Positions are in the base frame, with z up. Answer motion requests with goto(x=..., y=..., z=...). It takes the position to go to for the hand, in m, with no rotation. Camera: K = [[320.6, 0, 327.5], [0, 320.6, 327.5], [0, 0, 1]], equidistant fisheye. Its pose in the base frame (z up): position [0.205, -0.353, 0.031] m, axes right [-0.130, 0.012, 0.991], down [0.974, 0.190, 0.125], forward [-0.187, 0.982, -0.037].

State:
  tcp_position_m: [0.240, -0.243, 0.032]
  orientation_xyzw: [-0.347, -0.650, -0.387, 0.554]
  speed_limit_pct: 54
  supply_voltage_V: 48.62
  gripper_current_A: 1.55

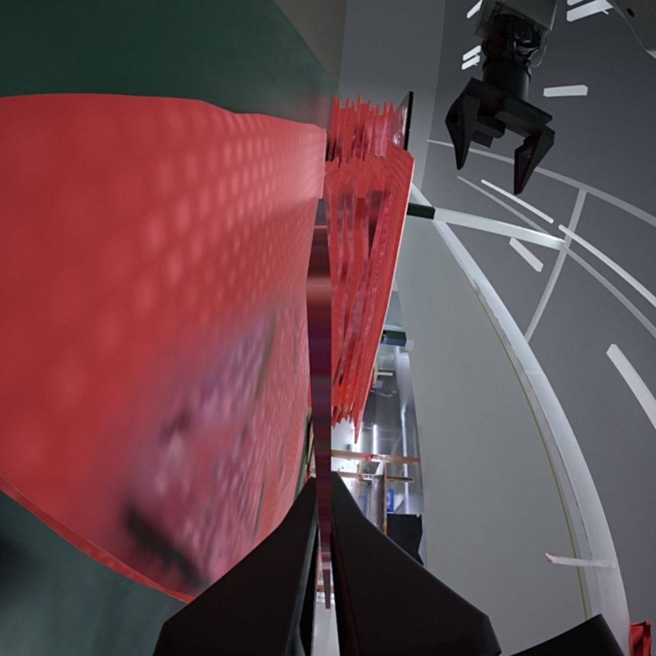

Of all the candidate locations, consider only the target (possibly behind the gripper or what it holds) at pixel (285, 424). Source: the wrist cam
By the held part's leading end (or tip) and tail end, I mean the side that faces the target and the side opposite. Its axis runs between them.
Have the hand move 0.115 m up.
goto(x=0.240, y=-0.243, z=0.147)
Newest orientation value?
[-0.347, -0.650, -0.387, 0.554]
